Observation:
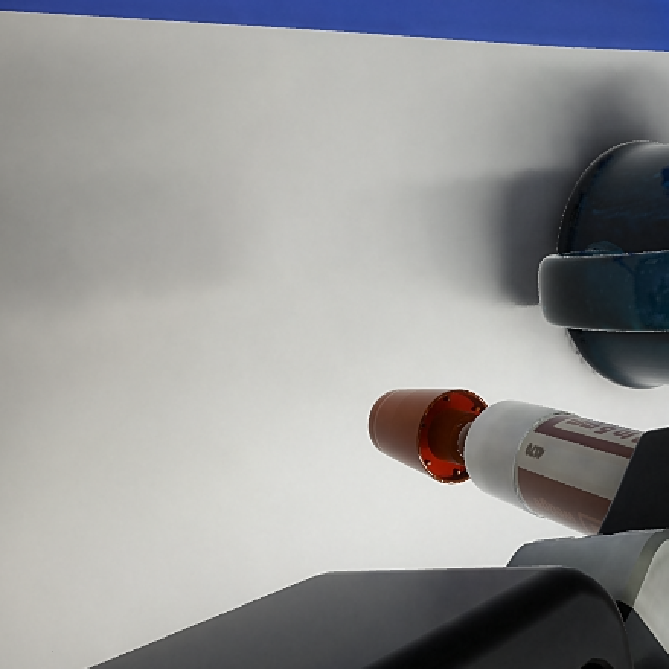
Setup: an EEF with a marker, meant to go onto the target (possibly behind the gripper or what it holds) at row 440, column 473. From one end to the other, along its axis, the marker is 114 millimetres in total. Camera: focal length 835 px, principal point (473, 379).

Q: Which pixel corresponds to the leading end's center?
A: (506, 448)
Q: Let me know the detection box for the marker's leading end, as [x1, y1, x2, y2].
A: [463, 399, 547, 497]
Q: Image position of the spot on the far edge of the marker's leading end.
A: (545, 458)
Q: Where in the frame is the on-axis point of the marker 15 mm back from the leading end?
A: (553, 464)
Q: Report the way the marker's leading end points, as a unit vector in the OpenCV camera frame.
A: [-0.49, -0.10, 0.87]
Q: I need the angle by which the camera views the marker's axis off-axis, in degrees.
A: 33.4
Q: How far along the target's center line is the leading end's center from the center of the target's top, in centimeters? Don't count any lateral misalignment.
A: 1.03 cm
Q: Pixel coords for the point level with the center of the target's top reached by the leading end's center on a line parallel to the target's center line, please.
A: (472, 440)
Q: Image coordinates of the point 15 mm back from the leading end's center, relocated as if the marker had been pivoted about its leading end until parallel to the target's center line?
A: (563, 461)
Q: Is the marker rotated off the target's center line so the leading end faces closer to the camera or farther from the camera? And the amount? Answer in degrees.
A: 7.3° farther
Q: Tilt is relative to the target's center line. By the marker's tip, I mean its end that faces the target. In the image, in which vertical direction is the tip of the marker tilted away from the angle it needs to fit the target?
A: Up
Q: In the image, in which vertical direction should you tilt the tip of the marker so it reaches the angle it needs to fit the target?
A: Down
